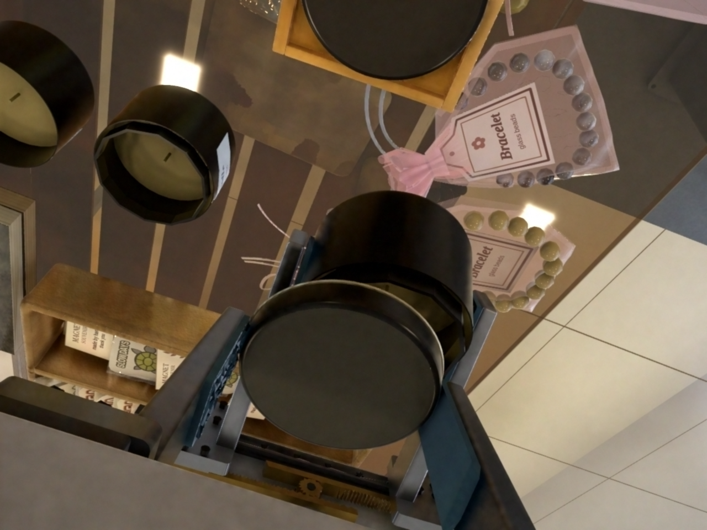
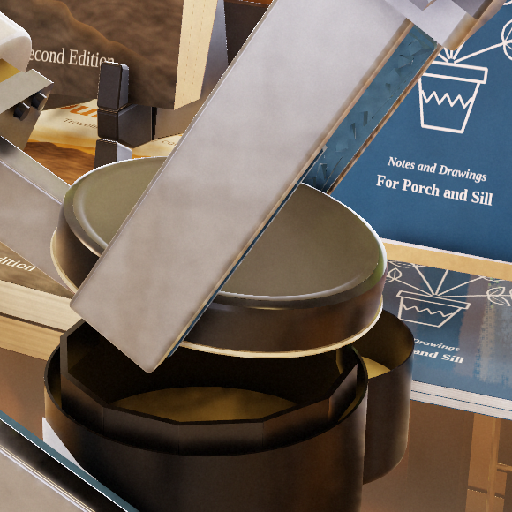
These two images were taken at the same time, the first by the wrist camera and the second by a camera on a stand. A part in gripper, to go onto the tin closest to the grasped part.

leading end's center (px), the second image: [217, 269]
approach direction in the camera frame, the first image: [0.14, -0.67, 0.72]
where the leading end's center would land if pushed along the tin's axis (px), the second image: [216, 323]
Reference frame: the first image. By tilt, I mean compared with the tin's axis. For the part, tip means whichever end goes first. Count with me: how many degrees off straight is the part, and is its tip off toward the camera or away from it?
10 degrees, away from the camera.
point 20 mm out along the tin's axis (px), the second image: [207, 256]
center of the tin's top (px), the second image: [205, 348]
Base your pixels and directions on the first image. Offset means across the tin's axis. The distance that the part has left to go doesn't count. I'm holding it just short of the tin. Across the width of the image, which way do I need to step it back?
To the right.
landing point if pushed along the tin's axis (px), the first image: [347, 334]
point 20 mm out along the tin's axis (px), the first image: [372, 387]
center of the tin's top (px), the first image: [378, 339]
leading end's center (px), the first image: [342, 361]
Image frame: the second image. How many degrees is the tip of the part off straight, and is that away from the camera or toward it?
2°, away from the camera
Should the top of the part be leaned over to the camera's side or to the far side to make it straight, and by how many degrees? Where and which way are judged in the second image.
To the far side, 2 degrees.
